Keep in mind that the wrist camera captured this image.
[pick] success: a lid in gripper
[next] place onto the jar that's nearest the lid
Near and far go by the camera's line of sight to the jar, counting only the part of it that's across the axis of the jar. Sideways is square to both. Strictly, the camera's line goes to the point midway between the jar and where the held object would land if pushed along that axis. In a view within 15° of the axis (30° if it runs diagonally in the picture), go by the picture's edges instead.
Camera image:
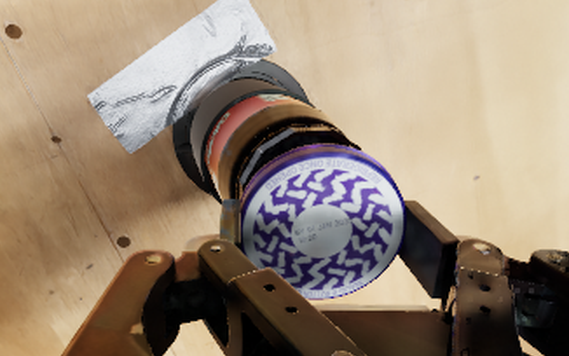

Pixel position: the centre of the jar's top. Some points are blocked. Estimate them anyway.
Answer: (309, 197)
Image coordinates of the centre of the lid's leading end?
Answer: (317, 222)
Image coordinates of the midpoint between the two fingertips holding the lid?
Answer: (314, 213)
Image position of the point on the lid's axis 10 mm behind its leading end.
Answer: (322, 234)
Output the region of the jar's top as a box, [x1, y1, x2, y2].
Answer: [242, 130, 373, 258]
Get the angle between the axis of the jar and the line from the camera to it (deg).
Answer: 30°
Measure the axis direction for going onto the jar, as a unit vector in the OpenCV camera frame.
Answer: [-0.18, -0.36, 0.92]
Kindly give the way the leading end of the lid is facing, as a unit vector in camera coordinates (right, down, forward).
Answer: [0.01, -0.42, 0.91]
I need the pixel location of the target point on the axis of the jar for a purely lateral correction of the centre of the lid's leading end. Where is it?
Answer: (320, 209)
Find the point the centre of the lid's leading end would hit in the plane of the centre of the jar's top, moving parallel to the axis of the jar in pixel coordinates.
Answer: (307, 210)
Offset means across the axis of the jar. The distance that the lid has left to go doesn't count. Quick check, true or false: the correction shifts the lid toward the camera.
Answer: True
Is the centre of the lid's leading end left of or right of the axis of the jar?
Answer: left
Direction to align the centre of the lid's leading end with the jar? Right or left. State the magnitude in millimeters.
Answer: right, 4.3 mm
